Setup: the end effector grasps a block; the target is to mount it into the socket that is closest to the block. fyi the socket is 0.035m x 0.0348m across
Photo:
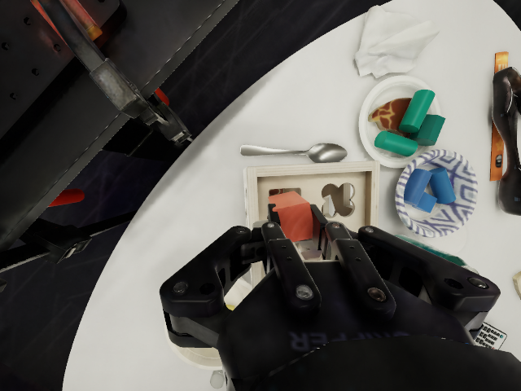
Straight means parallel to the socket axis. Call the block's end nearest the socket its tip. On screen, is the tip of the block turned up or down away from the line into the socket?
up

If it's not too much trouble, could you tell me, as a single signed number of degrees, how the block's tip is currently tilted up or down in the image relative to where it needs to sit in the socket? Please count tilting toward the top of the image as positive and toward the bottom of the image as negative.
+3°

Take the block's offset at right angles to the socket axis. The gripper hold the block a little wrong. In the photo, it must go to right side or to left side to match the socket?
Right side

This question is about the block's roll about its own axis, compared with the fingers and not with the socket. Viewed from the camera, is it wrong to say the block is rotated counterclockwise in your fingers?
No

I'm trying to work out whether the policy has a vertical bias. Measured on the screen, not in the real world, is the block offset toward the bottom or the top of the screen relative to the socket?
Bottom

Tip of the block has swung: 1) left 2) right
2

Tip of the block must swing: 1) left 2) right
1

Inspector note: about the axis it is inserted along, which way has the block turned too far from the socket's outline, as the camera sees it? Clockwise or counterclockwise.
counterclockwise
